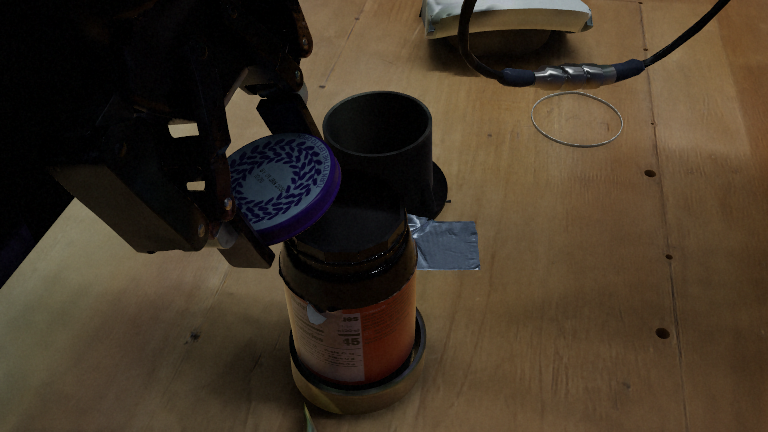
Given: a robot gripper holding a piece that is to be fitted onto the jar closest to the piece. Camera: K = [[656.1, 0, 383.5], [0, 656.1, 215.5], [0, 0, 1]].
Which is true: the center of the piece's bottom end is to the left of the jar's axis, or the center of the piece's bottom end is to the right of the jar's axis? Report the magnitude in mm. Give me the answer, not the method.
32.3 mm left
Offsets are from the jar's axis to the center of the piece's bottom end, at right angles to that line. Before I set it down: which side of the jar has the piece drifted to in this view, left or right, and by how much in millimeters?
Left, 32.3 millimeters
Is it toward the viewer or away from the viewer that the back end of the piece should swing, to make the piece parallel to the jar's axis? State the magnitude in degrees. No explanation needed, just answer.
0 degrees
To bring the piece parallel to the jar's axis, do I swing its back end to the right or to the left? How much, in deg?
15 degrees right
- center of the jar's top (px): x=344, y=208
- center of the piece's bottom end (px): x=274, y=192
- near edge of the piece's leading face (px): x=277, y=244
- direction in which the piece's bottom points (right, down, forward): [0.27, 0.65, 0.71]
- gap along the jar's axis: 15.8 mm
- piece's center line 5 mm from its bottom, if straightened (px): x=272, y=184
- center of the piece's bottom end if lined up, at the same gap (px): x=342, y=183
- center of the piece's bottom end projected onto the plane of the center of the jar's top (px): x=278, y=217
